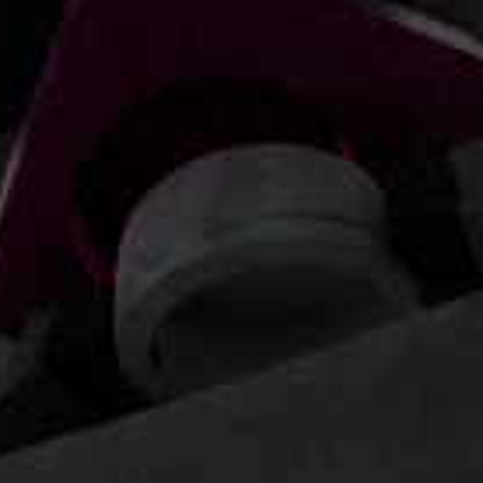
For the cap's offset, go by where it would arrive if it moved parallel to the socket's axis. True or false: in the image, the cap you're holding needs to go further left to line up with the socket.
True

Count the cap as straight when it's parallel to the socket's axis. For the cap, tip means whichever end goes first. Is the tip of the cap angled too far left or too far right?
Too far right

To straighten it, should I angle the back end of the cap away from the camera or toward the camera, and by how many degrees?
Toward the camera, 18 degrees

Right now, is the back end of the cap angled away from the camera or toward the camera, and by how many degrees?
Away from the camera, 18 degrees

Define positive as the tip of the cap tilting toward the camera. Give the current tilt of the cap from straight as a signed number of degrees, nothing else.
18

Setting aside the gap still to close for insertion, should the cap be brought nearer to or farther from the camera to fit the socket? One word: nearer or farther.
nearer

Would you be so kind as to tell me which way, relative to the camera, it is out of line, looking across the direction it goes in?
Away from the camera
